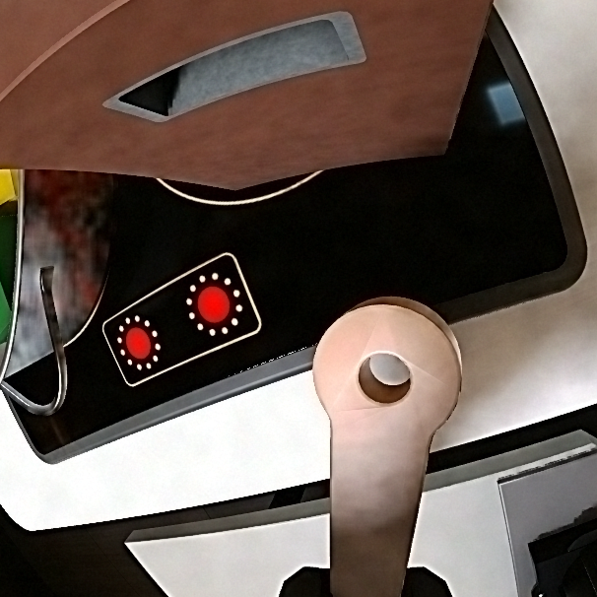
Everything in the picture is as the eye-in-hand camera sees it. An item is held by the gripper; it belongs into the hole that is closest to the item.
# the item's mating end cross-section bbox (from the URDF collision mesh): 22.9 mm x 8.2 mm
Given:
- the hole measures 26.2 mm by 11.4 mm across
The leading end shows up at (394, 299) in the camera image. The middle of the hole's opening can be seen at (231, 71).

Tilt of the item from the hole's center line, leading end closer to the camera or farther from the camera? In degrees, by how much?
2 deg closer

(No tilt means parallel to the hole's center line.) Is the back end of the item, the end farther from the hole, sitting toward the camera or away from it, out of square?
Away from it

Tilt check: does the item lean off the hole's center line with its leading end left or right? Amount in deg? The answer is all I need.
11 deg right

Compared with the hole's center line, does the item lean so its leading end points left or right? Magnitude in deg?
11 deg right

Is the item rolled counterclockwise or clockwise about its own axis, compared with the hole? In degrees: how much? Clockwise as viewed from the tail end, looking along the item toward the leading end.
5 deg counterclockwise

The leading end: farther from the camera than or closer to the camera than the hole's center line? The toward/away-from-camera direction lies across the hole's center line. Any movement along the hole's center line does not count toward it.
farther

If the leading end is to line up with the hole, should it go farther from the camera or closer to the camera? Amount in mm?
12.2 mm closer

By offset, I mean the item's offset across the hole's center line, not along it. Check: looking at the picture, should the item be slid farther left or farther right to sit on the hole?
Farther left

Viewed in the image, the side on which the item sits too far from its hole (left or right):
Right

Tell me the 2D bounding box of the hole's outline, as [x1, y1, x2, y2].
[115, 17, 350, 117]

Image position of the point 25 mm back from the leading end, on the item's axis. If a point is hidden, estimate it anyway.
(381, 445)

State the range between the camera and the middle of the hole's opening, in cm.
5.1 cm

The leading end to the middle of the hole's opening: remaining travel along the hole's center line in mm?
33.0 mm

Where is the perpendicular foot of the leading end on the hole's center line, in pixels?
(268, 334)

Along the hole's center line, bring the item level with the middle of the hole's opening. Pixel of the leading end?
(367, 88)

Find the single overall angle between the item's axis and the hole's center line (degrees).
11
